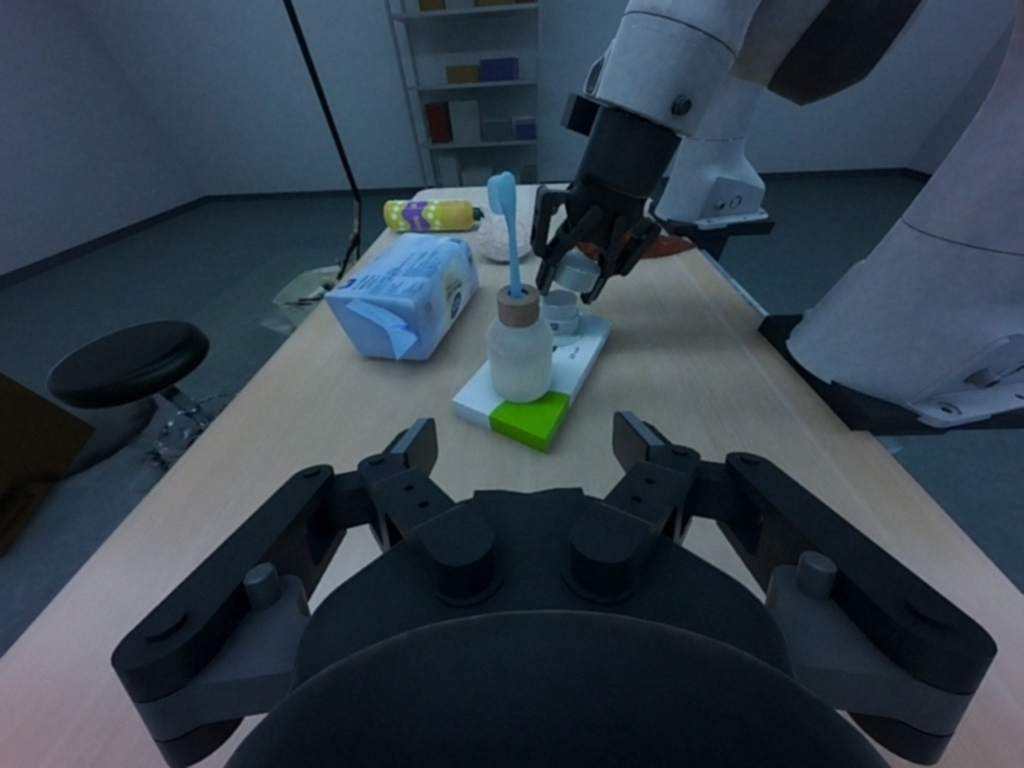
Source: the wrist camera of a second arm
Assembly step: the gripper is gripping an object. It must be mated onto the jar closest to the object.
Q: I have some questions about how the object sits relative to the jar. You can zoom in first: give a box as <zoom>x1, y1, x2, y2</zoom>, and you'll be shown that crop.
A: <zoom>510, 230, 610, 330</zoom>
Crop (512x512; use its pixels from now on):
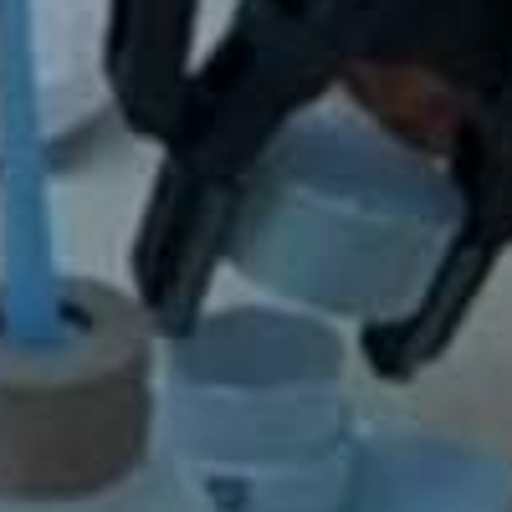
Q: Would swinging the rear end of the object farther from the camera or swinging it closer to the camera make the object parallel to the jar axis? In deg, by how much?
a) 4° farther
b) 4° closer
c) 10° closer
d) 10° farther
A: b
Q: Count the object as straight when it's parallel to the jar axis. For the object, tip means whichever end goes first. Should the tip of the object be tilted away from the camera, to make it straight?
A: Yes
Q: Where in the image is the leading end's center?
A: (311, 258)
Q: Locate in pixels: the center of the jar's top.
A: (252, 347)
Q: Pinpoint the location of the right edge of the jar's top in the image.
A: (346, 351)
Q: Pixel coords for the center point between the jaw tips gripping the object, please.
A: (279, 330)
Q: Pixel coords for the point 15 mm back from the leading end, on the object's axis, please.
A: (338, 196)
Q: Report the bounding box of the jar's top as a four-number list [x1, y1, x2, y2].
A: [159, 301, 343, 397]
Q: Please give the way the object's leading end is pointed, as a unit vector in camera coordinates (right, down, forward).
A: [-0.28, 0.68, 0.67]
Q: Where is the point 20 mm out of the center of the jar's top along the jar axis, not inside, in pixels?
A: (257, 269)
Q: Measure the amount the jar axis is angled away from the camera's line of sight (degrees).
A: 60
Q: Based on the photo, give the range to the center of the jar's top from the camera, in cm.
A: 39.5 cm
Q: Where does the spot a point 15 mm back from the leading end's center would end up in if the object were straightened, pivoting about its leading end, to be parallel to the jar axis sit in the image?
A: (317, 194)
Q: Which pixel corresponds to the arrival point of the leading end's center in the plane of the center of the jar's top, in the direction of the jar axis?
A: (302, 346)
